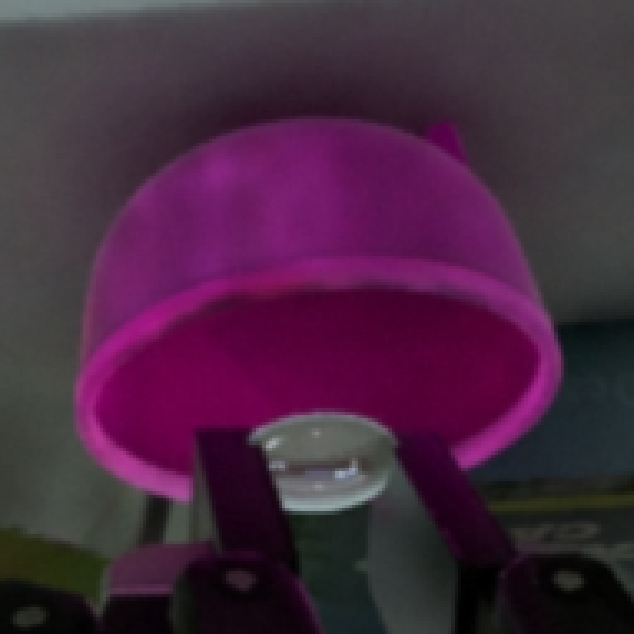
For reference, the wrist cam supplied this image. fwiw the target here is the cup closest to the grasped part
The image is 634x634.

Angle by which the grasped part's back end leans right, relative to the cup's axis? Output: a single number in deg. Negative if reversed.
-1

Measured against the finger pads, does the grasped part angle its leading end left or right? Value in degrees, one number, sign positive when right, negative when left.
0

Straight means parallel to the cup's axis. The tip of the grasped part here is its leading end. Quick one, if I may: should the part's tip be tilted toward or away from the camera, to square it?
Away

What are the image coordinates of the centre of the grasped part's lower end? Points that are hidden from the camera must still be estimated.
[315, 437]

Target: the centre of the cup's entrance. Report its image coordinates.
[316, 411]

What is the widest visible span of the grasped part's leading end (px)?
154 px

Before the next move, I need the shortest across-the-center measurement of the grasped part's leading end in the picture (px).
59 px

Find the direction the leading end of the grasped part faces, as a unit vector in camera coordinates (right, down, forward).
[-0.02, -0.90, 0.44]

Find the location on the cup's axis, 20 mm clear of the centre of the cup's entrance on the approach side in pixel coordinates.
[334, 564]

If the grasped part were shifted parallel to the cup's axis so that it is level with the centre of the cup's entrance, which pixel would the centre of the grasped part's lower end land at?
[312, 413]

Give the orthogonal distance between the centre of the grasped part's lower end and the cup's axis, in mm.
0.7 mm
